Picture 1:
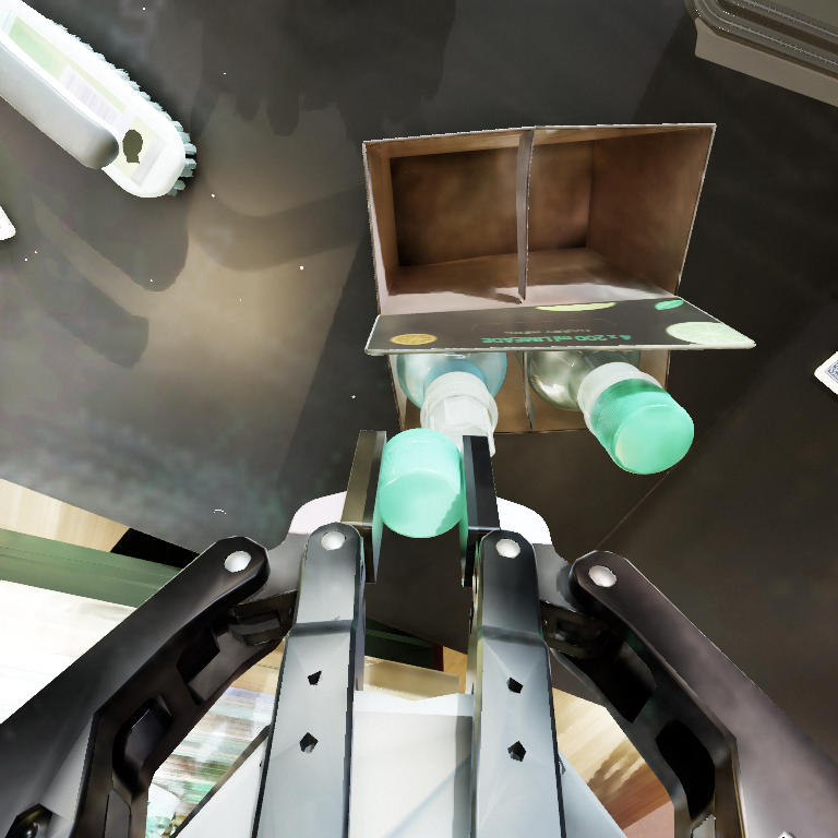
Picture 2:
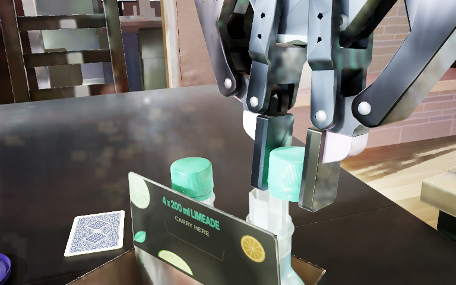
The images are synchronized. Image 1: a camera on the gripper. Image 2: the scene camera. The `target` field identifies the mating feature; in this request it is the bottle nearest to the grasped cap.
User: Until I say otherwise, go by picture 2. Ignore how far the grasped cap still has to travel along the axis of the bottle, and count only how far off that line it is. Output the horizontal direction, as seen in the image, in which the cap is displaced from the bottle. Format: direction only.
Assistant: right
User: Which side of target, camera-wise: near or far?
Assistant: Near.
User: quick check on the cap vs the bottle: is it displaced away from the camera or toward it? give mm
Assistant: toward the camera, 5.3 mm
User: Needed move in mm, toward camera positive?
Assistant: -5.3 mm
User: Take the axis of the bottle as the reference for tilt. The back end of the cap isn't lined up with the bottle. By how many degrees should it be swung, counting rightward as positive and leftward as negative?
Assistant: -2.4°
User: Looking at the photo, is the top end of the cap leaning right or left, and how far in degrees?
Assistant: Right, 2.4°
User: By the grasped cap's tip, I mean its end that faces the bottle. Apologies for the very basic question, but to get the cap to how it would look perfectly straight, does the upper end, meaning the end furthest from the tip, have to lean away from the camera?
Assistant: No
